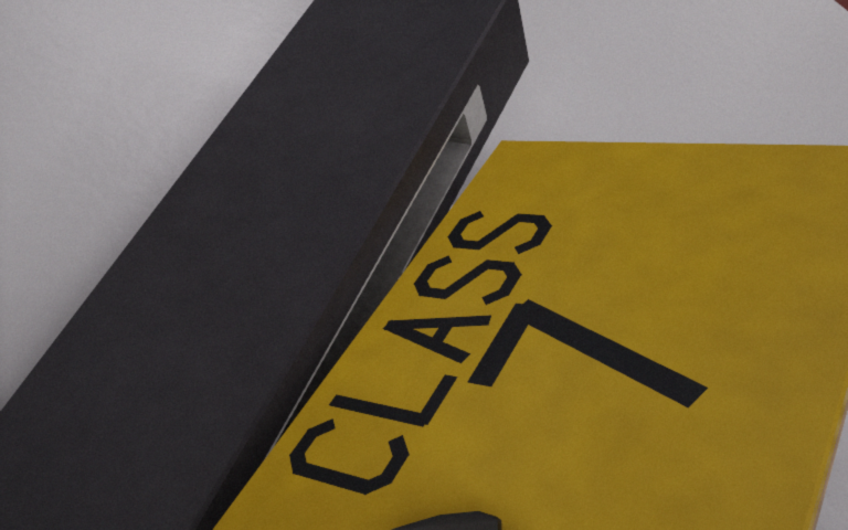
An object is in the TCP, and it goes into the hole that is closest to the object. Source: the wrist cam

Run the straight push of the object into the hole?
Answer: No. Tilt the object's back end 4 degrees down in the image and 9 degrees farther from the camera, pivoting on its leading end. Roll it 9 degrees counterclockwise, as seen from its back end. Move the object 2 mm down in the image and 4 mm farther from the camera. Then slide it straight in.
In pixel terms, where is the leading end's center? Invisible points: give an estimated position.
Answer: (369, 330)
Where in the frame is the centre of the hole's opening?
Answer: (348, 342)
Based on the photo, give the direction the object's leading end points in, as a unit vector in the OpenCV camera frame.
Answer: [-0.82, -0.09, 0.56]
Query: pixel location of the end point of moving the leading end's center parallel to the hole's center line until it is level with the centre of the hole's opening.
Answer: (337, 322)
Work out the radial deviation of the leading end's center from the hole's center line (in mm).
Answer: 4 mm
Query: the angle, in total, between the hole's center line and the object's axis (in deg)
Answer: 10 degrees
